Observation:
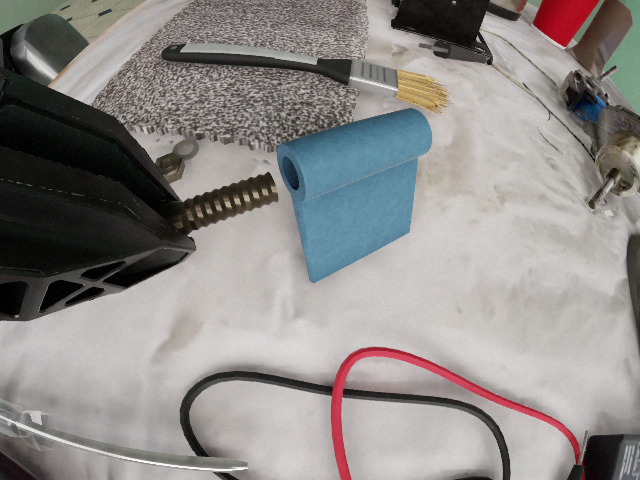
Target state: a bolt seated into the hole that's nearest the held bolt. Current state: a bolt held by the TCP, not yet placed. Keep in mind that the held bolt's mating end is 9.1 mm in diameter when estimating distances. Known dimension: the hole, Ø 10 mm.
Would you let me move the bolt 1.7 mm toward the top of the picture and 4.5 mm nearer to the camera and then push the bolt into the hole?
No. That move goes the wrong way. Swing the bolt's rear end 4° toward the bottom of the picture and 3° nearer to the camera, pivoting on its leading end. Shift the bolt 1.7 mm toward the top of the picture and 4.5 mm further from the camera. Then push it straight in.
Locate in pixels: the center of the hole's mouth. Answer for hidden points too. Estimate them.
(290, 173)
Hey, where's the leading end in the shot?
(272, 187)
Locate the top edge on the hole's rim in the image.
(284, 156)
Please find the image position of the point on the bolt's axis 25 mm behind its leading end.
(178, 219)
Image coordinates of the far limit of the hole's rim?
(285, 175)
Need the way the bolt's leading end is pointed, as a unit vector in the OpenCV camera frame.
[0.89, -0.34, 0.30]
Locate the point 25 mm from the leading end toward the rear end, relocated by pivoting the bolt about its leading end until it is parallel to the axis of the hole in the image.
(180, 225)
